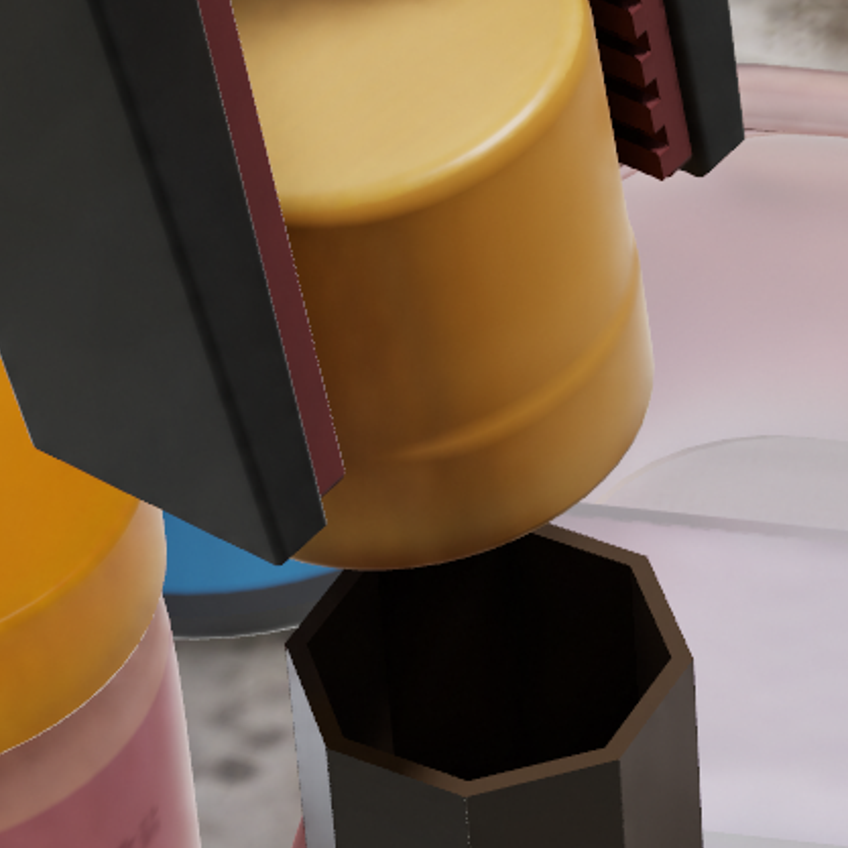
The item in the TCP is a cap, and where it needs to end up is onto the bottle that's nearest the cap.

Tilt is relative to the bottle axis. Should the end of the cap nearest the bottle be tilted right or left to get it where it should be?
left
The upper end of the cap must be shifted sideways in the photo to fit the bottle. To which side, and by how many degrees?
Right, 5.9°
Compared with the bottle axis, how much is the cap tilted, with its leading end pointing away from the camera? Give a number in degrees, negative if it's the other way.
+0.2
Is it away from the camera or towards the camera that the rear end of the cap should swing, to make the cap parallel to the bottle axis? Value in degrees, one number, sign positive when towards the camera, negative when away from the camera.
-0.2
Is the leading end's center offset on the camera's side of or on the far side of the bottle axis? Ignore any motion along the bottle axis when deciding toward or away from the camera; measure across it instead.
Far side
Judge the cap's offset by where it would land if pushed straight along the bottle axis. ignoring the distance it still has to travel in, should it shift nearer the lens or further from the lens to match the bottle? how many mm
nearer the lens, 3.4 mm
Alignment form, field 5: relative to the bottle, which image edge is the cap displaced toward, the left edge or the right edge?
Left edge
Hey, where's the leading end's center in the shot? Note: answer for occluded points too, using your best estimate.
[415, 403]
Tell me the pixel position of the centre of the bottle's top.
[487, 648]
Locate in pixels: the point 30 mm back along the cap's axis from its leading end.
[336, 65]
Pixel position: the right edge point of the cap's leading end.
[655, 364]
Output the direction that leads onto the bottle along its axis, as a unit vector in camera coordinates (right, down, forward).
[0.04, 0.73, 0.68]
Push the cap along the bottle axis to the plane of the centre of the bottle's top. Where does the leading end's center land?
[434, 619]
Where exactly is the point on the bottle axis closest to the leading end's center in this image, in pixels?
[469, 432]
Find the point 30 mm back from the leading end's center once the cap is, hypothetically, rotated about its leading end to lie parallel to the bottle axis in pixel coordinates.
[384, 58]
